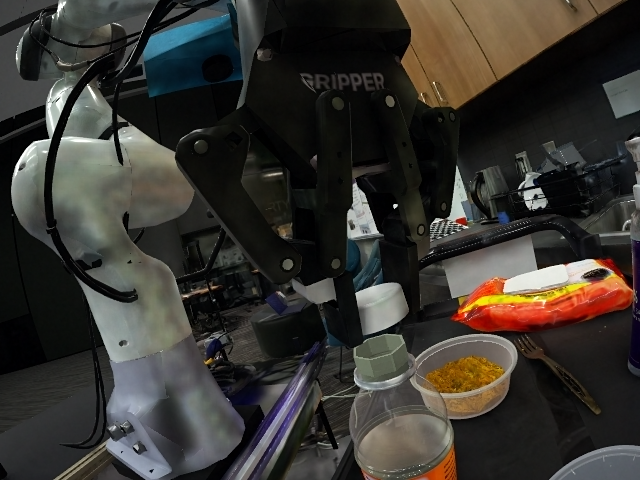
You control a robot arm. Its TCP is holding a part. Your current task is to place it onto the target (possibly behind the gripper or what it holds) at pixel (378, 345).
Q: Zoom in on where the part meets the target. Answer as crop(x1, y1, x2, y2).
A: crop(310, 260, 440, 390)
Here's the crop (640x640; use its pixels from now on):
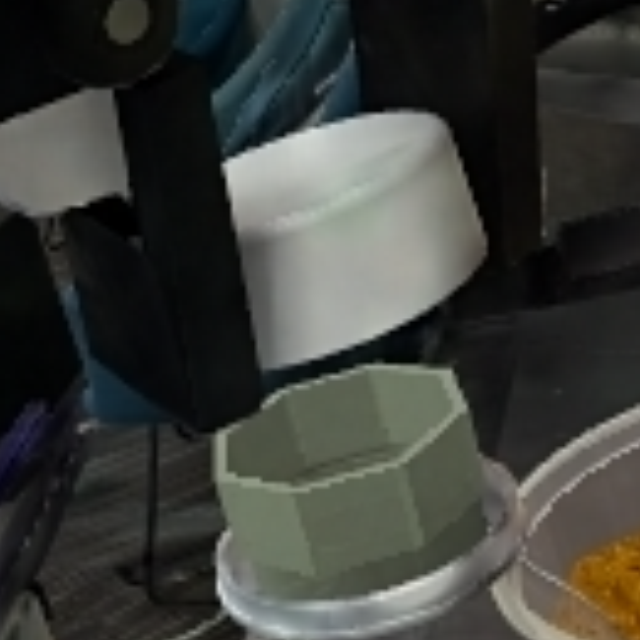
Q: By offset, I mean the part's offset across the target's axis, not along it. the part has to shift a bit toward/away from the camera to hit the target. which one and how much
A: away, 3 mm
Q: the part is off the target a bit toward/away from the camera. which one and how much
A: toward, 3 mm
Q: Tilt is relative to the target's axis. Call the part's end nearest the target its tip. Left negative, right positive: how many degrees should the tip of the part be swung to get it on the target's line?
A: -4°
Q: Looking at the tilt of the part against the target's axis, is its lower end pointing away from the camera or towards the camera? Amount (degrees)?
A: 1 degree towards
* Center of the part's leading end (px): [325, 295]
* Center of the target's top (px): [337, 423]
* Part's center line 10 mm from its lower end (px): [293, 207]
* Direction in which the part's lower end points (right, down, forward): [0.35, 0.93, -0.01]
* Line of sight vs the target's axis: 65 degrees
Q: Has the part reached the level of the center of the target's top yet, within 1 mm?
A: No
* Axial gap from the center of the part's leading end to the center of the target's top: 0.015 m
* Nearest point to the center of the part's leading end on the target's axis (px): [301, 293]
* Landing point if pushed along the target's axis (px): [360, 426]
